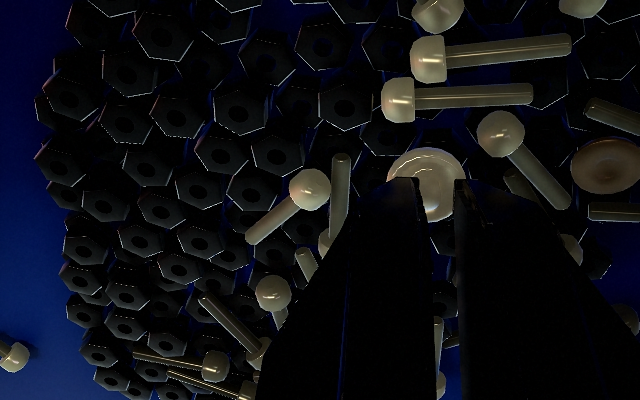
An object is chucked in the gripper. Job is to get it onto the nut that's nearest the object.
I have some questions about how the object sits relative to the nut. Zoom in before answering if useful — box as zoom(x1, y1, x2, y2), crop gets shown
zoom(320, 100, 470, 250)
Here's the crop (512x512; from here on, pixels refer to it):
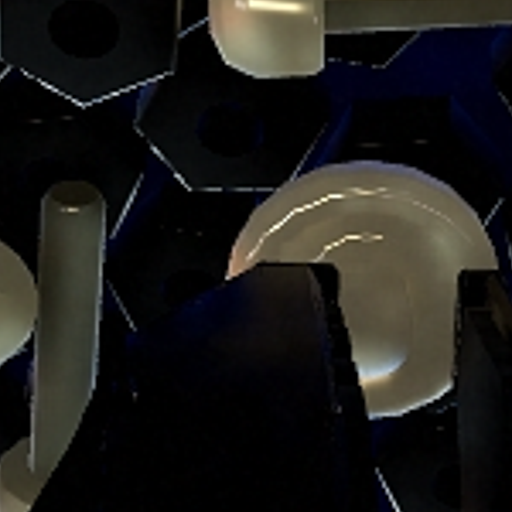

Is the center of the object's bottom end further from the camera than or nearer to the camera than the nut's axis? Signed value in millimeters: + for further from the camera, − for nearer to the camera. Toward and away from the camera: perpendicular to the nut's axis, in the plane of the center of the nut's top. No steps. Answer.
0.7

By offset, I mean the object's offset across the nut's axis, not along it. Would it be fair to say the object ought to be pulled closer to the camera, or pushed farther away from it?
pulled

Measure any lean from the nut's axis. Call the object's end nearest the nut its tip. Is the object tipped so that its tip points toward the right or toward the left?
Its tip points toward the left.

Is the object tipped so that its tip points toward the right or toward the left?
Its tip points toward the left.

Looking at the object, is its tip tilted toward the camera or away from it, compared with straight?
away

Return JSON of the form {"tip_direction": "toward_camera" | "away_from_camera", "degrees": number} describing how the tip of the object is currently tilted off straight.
{"tip_direction": "away_from_camera", "degrees": 14}
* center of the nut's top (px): [407, 207]
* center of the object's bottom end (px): [361, 283]
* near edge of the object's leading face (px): [363, 159]
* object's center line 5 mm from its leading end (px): [368, 337]
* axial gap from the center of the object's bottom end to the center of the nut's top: 4.5 mm
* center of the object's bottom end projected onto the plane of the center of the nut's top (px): [365, 218]
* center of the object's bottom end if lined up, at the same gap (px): [404, 273]
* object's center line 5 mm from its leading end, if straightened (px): [356, 361]
